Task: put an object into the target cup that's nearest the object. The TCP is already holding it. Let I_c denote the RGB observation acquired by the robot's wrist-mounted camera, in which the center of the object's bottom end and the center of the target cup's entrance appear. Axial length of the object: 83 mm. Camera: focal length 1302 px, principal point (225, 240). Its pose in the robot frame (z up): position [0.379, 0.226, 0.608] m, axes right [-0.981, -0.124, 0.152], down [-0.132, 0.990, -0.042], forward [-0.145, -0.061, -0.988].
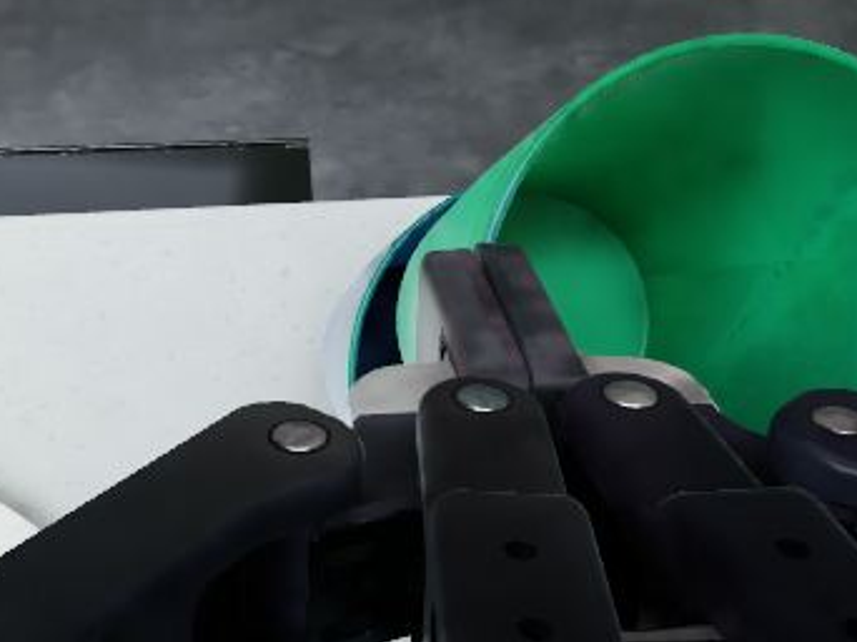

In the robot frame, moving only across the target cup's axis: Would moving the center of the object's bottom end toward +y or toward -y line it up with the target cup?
+y

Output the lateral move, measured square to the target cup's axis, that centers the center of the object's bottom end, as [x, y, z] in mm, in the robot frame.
[-6.5, 9.9, 0.0]

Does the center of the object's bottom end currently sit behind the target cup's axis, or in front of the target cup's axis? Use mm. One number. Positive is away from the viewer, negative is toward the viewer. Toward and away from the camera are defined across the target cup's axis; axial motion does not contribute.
-6.2

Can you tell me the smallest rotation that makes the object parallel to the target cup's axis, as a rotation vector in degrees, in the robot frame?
[0, 0, 0]

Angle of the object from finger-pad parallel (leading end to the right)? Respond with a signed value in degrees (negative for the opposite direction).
-9

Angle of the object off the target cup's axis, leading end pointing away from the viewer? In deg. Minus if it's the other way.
0

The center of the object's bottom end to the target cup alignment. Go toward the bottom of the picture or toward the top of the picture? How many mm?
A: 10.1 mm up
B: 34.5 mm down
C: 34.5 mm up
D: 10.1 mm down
D

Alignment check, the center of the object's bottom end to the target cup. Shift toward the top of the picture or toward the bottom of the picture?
down

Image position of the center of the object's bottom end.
(524, 319)

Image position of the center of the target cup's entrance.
(545, 374)

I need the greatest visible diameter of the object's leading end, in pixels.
268 px

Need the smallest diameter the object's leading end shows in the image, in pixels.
254 px

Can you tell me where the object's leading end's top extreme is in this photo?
(536, 187)

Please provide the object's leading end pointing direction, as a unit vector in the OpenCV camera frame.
[-0.14, 0.04, 0.99]

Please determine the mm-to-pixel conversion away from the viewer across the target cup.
4.9

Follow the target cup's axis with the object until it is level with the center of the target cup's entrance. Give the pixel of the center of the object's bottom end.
(519, 319)
